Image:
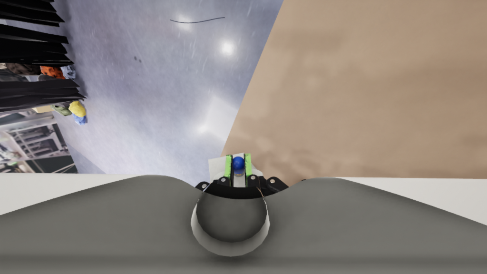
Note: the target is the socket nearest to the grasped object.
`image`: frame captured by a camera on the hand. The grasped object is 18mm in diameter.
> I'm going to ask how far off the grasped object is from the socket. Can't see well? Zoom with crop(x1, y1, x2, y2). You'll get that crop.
crop(180, 120, 280, 220)
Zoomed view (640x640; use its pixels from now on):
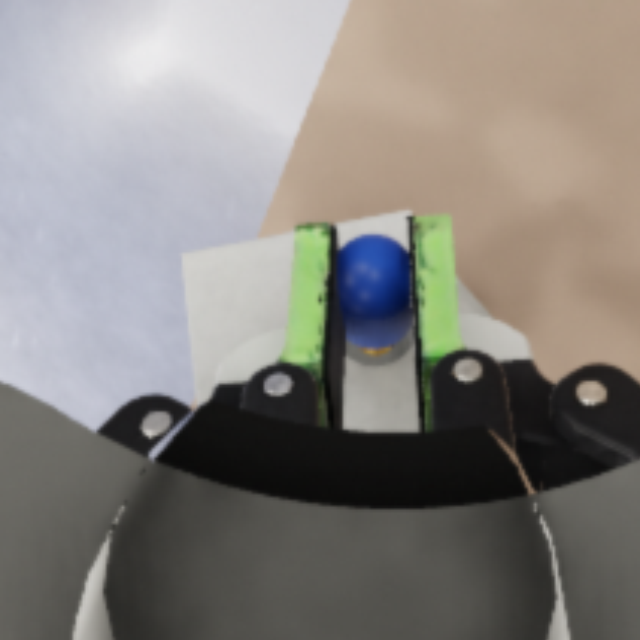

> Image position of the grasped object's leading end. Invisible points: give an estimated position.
[375, 336]

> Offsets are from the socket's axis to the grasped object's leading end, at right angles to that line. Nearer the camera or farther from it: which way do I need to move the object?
Farther from it.

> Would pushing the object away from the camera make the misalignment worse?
No

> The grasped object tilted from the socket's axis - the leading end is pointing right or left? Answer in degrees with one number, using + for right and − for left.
1

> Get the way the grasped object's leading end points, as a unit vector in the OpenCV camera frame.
[-0.01, 0.54, 0.84]

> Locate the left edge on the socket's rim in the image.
[332, 324]

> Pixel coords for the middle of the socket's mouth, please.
[375, 324]

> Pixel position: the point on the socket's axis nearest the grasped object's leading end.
[375, 322]

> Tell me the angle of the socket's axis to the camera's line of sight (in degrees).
20

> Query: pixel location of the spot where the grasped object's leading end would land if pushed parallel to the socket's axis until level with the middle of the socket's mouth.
[375, 338]

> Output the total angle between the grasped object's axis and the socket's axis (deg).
2
